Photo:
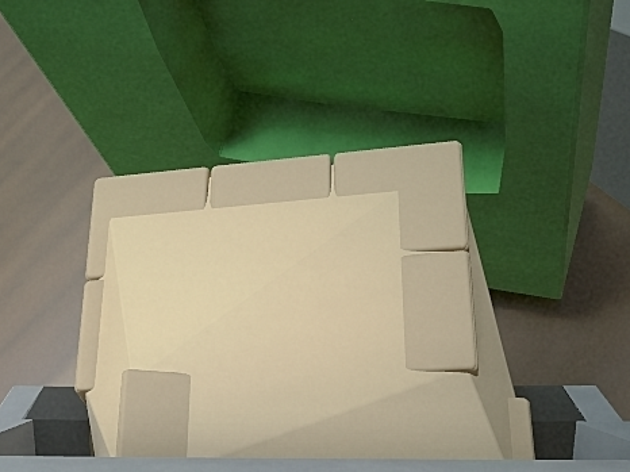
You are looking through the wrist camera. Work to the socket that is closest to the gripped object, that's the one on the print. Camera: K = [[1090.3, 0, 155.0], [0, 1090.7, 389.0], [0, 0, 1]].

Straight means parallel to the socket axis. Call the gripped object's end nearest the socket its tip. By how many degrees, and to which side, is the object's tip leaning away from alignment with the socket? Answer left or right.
14 degrees, left
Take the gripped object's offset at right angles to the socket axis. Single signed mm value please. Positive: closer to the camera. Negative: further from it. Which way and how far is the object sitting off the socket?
-1.4
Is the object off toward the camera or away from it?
away
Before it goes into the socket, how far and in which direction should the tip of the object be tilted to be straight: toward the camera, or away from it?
12° toward the camera
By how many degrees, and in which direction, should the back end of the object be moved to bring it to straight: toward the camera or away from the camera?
12°, away from the camera
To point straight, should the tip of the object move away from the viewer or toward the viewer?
toward
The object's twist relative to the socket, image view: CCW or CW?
CW
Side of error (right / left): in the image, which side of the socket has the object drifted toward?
Right
